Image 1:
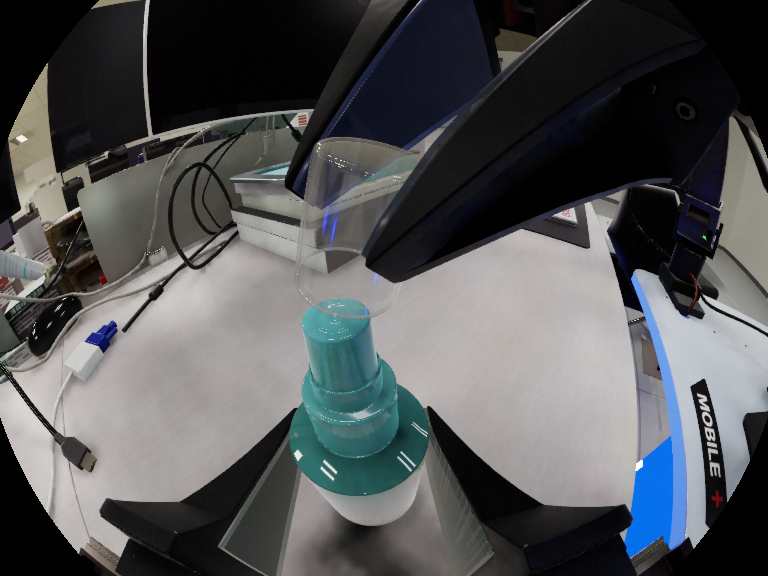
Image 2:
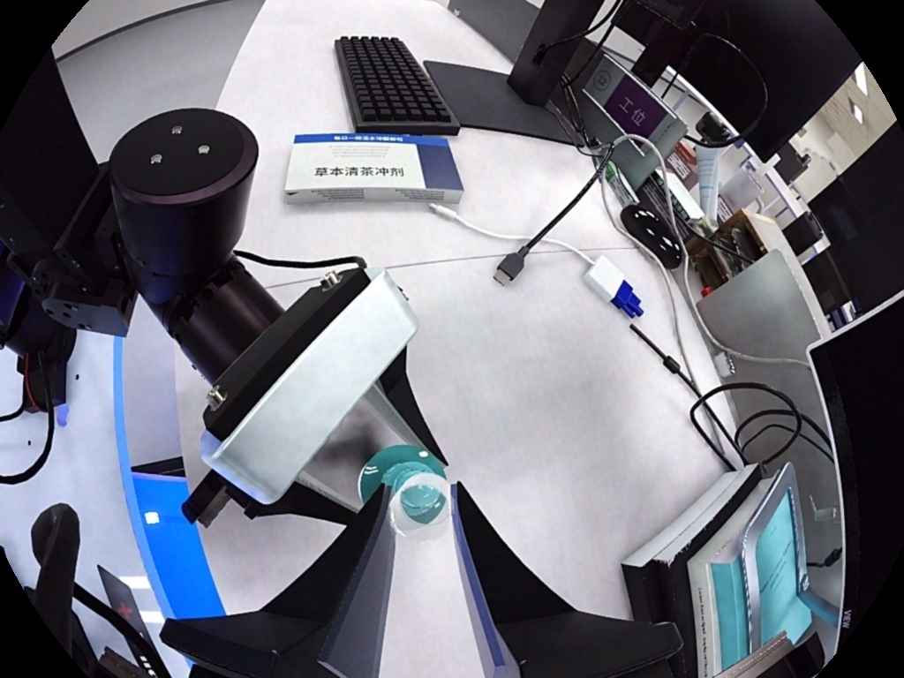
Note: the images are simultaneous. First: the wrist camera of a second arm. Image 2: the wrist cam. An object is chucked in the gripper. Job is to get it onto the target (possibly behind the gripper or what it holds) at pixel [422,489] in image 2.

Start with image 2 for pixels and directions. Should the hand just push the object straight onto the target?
Not yet. Tilt the object's back end 16 deg right and 8 deg up in the image, pivoting on its leading end. Move the object 3.7 mm up in the image. Then push it straight on.
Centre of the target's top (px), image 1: (335, 316)
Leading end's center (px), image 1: (346, 279)
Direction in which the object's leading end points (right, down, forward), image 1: [-0.25, 0.73, 0.64]
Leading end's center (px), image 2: (426, 499)
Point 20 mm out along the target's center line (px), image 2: (434, 491)
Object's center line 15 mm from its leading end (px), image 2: (423, 507)
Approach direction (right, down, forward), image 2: [-0.27, 0.39, 0.88]
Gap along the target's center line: 7.4 mm
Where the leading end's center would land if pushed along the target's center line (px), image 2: (423, 498)
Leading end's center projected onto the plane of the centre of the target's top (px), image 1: (350, 309)
